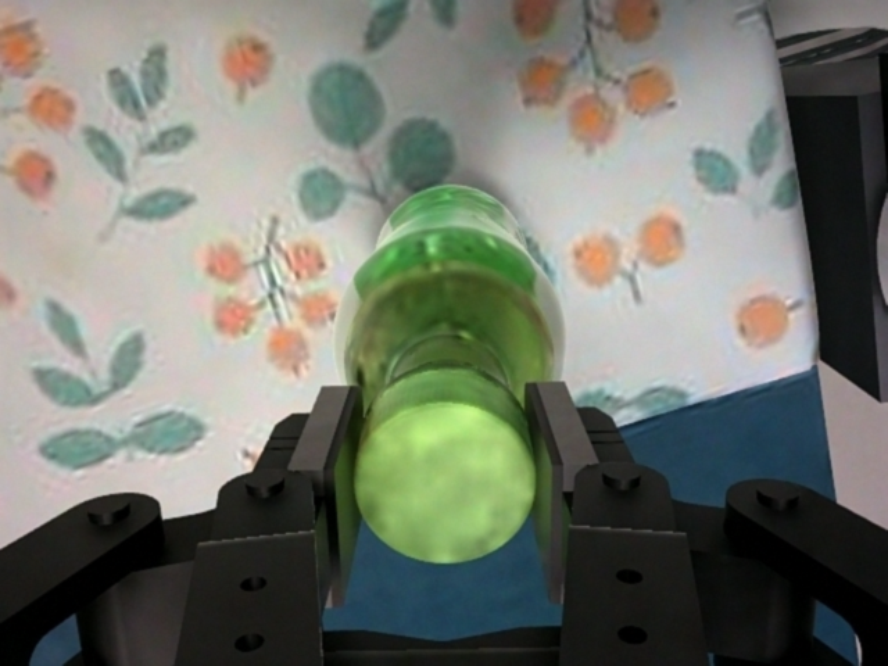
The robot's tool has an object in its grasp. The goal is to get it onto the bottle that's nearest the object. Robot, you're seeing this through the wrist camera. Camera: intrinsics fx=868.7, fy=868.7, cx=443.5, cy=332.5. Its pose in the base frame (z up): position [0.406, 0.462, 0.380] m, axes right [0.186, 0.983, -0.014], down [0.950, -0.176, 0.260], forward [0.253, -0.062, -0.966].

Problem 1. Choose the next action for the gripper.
Swing the object's back end 3° toward the camera, pivoting on its leading end. Shift the object 4 mm away from the camera. Then slide it straight on.
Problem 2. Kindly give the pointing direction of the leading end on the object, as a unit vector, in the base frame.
[-0.05, 0.00, -1.00]
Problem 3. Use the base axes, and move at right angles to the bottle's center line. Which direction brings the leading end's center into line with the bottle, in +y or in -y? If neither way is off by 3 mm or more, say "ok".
ok
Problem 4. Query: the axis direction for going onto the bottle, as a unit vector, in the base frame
[0.00, 0.00, -1.00]
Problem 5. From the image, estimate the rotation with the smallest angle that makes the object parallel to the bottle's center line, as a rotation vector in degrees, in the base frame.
[0, -3, 0]
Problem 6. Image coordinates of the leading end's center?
(445, 441)
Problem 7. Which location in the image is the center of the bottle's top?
(447, 418)
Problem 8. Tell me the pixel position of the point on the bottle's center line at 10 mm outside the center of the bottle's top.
(447, 436)
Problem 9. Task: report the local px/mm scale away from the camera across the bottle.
4.6
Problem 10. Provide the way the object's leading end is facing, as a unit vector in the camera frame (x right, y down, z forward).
[0.01, -0.31, 0.95]
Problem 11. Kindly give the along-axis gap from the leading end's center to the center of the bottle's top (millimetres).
22 mm
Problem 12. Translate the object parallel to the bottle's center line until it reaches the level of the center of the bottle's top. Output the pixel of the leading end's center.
(446, 400)
